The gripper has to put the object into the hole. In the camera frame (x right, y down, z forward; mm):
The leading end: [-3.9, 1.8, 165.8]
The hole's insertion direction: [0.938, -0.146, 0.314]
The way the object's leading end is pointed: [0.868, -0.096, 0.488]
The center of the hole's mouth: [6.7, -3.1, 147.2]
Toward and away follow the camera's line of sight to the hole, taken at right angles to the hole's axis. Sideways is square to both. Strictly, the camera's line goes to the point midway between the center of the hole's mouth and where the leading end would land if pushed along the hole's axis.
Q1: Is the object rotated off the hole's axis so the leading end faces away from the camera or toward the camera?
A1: Away
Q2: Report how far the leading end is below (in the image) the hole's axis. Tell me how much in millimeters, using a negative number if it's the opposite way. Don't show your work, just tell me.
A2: 3.2
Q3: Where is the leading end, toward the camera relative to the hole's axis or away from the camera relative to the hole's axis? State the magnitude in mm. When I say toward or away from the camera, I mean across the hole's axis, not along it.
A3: Away, 21.2 mm
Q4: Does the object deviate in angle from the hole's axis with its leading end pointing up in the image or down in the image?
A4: Down
